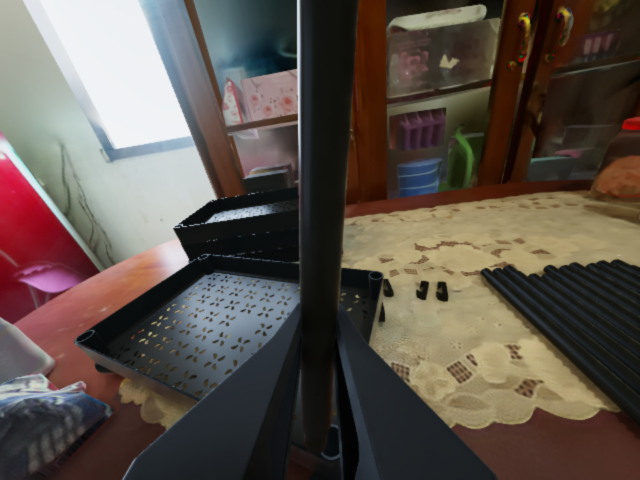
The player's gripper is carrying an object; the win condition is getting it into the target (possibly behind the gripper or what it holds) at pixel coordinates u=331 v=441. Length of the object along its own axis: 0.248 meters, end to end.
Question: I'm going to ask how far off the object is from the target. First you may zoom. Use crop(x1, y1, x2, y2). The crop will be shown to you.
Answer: crop(260, 360, 380, 480)
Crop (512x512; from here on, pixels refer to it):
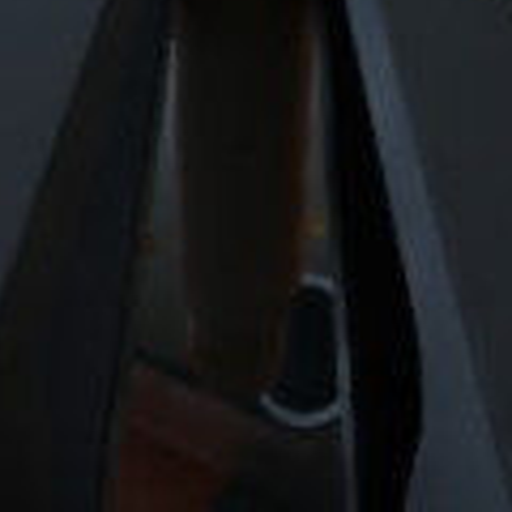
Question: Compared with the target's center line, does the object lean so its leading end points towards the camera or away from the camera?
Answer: Towards
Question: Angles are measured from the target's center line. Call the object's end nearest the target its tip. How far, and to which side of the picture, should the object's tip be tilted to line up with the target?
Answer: 11.0° to the right
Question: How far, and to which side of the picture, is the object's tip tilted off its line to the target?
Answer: 11.0° to the left
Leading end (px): [237, 344]
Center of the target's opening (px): [304, 346]
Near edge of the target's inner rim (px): [323, 406]
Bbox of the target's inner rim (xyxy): [256, 287, 353, 410]
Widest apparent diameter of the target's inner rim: 124 px
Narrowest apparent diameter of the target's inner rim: 97 px
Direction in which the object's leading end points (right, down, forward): [-0.02, 0.93, 0.36]
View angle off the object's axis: 26.9°
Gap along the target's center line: 7 mm
